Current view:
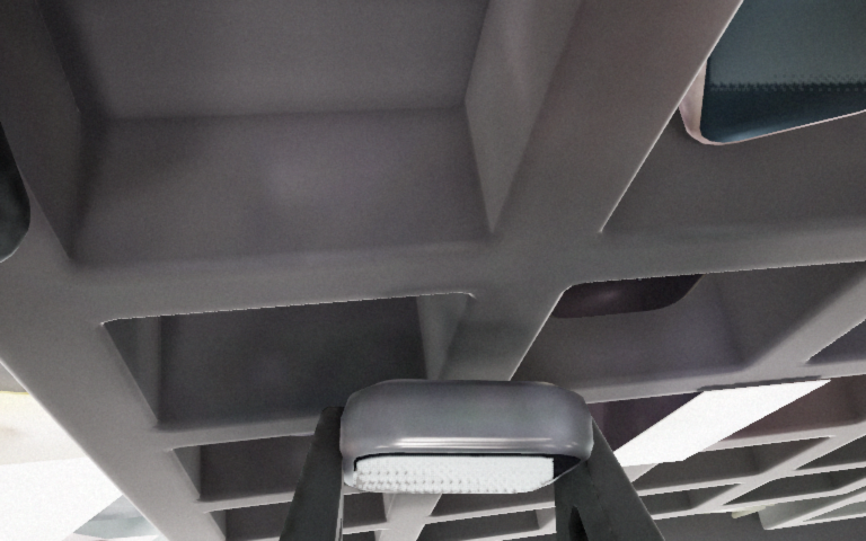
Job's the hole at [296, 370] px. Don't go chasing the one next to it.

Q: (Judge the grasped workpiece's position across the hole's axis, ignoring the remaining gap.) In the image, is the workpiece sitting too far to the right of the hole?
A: Yes
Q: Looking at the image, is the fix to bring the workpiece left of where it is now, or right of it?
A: The fix is to bring it left.
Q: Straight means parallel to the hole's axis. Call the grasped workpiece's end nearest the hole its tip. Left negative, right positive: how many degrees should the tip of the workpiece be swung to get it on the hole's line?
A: -8°
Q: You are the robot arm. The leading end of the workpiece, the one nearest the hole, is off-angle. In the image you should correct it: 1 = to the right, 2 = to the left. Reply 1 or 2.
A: 2
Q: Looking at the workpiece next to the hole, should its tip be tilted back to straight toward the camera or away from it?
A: Its tip should be tilted back away from the camera.
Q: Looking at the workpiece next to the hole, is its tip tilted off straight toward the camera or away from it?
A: Its tip is tilted off toward the camera.
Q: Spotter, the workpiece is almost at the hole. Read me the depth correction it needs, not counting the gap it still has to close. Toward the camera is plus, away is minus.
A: -21.4 mm
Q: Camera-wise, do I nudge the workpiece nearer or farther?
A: farther
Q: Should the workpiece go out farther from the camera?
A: Yes
